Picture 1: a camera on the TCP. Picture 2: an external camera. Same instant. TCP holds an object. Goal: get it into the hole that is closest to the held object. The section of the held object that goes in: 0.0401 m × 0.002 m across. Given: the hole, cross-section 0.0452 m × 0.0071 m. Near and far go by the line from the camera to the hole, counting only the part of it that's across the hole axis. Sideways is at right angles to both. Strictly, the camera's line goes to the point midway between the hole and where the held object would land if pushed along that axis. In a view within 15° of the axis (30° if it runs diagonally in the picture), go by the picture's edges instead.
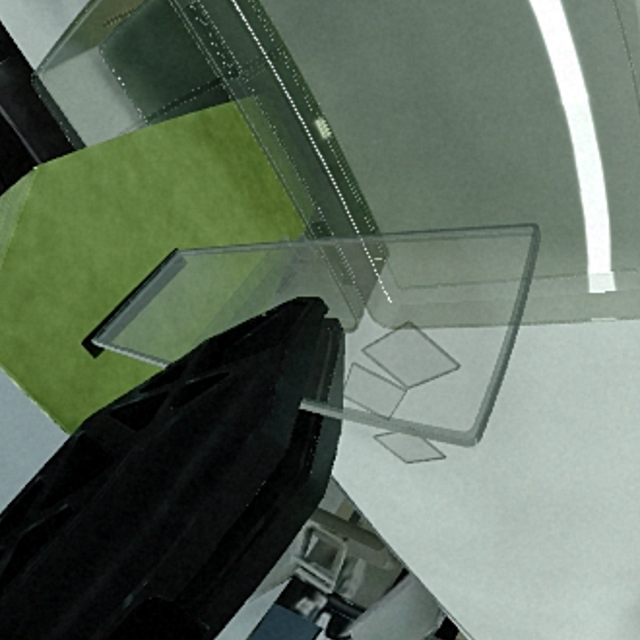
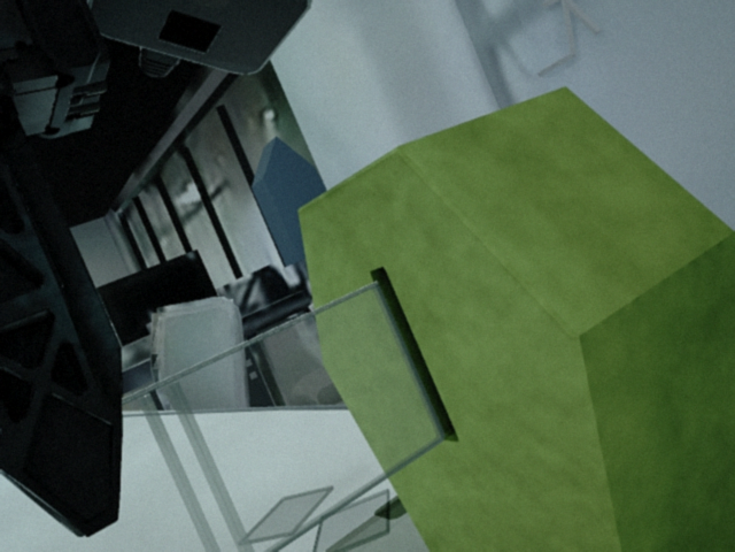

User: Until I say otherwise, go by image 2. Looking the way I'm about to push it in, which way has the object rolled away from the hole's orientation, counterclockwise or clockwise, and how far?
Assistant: Counterclockwise, 2.0°.
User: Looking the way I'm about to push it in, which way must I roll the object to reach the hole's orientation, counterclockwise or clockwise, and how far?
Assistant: Clockwise, 2.0°.
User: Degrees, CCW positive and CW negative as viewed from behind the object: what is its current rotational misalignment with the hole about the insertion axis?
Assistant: 2.0°
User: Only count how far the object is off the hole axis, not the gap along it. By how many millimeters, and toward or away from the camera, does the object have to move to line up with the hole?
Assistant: 2.4 mm away from the camera.
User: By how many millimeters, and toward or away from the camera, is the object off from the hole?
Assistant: 2.4 mm toward the camera.
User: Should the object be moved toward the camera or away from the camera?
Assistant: away from the camera
